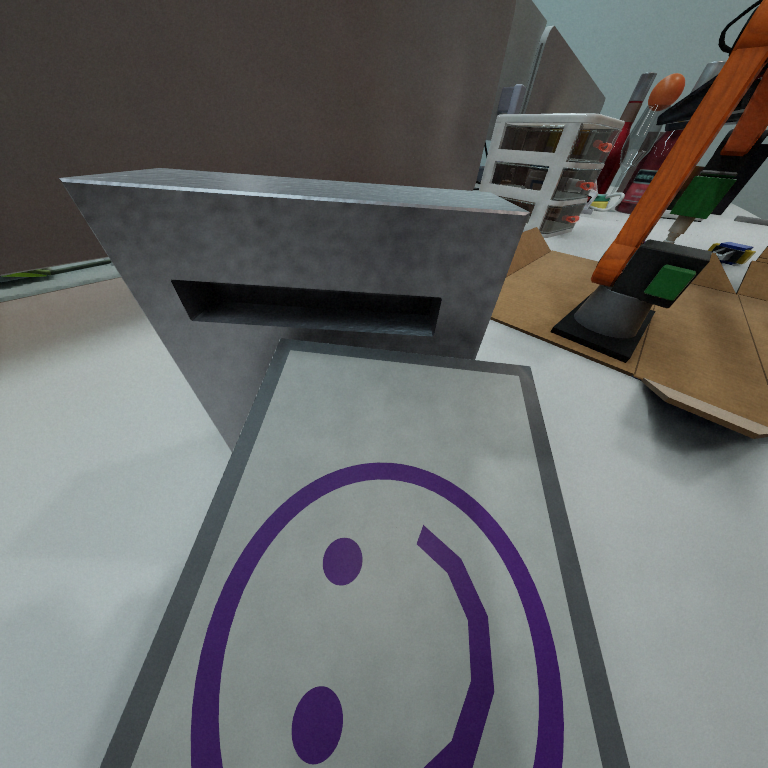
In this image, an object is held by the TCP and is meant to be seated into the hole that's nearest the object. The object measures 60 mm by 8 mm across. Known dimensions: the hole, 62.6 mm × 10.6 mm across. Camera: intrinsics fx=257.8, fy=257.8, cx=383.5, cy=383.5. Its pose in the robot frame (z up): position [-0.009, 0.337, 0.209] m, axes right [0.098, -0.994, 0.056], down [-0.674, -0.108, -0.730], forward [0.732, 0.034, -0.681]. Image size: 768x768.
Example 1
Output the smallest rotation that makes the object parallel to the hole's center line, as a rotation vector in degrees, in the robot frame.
[-1, 15, 3]

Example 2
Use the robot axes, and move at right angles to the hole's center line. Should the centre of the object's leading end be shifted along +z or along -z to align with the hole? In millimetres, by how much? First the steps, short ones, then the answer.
Move right ≈ -24.7 mm, along [0.07, -0.98, -0.18]
Move to the far side ≈ -4.7 mm, along [-0.01, 0.18, -0.98]
z: -24.7 × -0.18 + -4.7 × -0.98 = 9.1 mm
Answer: +z, 9.1 mm

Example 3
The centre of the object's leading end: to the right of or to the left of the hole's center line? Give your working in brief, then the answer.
Leading end at (403, 361), hole at (310, 309)
Gap along the axis ≈ 6.6 mm
Pushed straight in, it lands at (402, 346)
Its miss has a component of 97.0 px right
Scale that way ≈ 3.93 px/mm
Offset = 97.0 / 3.93 = 24.7 mm
Answer: Right

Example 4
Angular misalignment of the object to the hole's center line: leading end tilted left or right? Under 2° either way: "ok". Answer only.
ok

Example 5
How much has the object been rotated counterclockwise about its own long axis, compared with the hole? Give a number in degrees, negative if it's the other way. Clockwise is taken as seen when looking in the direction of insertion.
-1

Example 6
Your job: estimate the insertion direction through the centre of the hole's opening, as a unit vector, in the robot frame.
[1.00, 0.07, 0.00]

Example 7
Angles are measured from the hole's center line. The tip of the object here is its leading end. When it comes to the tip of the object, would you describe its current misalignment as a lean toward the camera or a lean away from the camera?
Toward

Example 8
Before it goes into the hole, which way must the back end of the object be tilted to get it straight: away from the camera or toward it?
The back end must be tilted 15° toward the camera.

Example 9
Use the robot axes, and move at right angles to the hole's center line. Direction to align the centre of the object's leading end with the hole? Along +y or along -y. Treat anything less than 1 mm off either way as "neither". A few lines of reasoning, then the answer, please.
Move right ≈ -24.7 mm, along [0.07, -0.98, -0.18]
Move to the far side ≈ -4.7 mm, along [-0.01, 0.18, -0.98]
y: -24.7 × -0.98 + -4.7 × 0.18 = 23.4 mm
Answer: +y

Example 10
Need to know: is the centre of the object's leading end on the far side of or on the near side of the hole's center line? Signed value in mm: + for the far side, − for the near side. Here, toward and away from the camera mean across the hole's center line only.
4.7

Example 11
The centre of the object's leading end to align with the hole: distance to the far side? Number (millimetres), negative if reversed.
-4.7
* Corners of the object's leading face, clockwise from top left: (280, 337), (531, 365), (514, 383), (288, 357)
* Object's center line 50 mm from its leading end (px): (381, 630)
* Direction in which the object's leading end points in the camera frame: [0.10, -0.84, 0.53]
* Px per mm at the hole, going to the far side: 3.7
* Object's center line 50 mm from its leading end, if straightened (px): (414, 644)
